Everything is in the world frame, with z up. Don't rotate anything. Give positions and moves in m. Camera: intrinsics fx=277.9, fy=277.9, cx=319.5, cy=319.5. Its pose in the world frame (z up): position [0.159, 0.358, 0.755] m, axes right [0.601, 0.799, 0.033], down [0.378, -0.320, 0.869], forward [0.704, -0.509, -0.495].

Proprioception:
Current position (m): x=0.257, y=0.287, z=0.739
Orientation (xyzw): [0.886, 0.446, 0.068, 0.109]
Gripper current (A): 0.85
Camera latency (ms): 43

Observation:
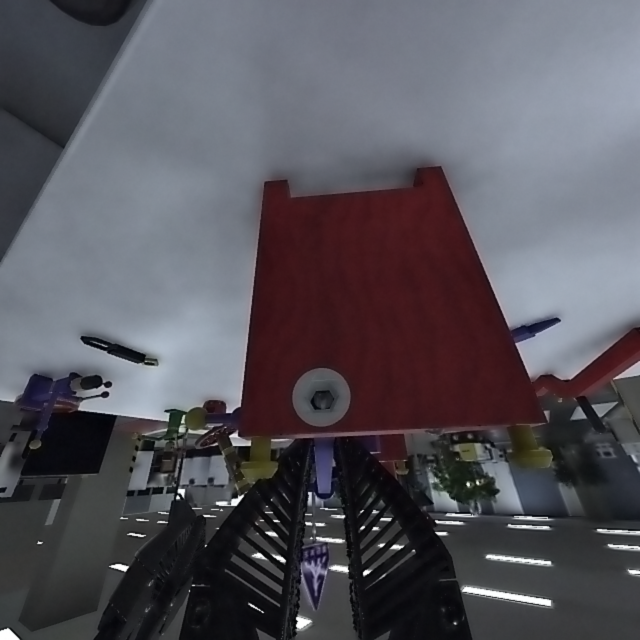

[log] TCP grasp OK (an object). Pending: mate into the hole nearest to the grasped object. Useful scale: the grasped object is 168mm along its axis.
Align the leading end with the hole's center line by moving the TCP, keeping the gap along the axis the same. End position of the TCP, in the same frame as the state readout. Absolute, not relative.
x=0.257, y=0.287, z=0.744
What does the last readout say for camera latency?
43 ms
